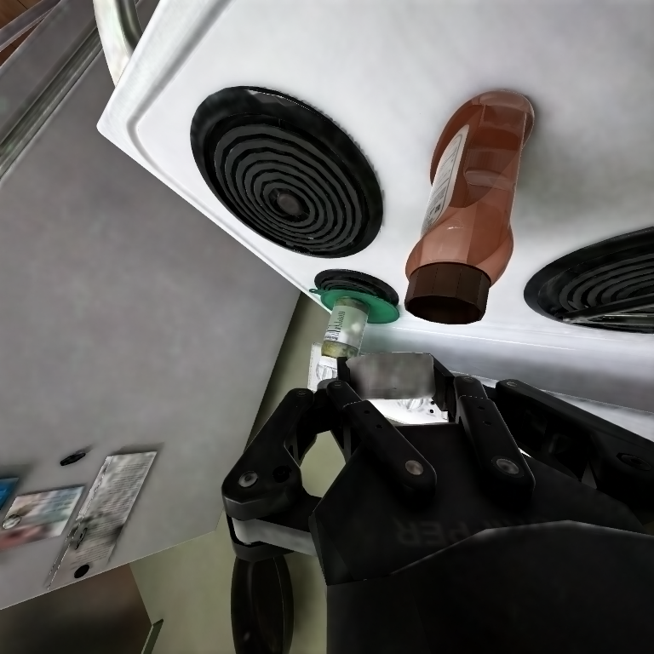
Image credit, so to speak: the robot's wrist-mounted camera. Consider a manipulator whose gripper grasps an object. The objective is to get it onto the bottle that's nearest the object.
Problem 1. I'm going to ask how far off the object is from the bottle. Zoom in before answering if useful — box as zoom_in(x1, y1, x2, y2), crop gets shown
zoom_in(280, 230, 530, 480)
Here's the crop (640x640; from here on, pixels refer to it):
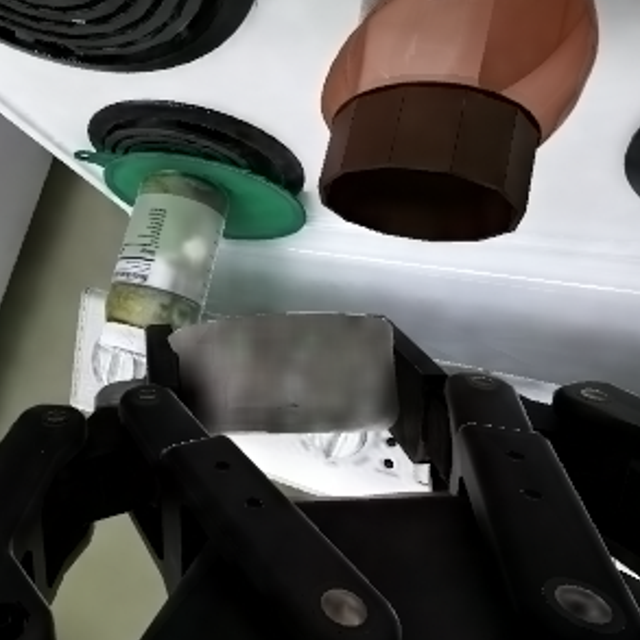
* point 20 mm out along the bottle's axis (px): (397, 281)
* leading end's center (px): (274, 333)
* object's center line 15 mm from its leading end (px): (280, 394)
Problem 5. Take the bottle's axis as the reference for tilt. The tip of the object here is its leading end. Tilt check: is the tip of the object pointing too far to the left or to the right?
left
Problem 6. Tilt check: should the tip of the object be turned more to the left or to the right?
right
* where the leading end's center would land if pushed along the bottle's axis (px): (312, 188)
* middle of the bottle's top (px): (413, 208)
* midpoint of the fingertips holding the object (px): (261, 345)
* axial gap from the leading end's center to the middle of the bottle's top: 41 mm
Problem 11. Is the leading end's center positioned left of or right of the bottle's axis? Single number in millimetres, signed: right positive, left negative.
-25
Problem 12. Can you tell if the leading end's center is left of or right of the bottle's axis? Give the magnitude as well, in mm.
left, 25 mm
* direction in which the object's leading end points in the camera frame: [-0.02, -0.95, 0.31]
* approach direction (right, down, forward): [0.31, -0.93, 0.22]
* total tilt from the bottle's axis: 19°
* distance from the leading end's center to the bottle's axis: 25 mm
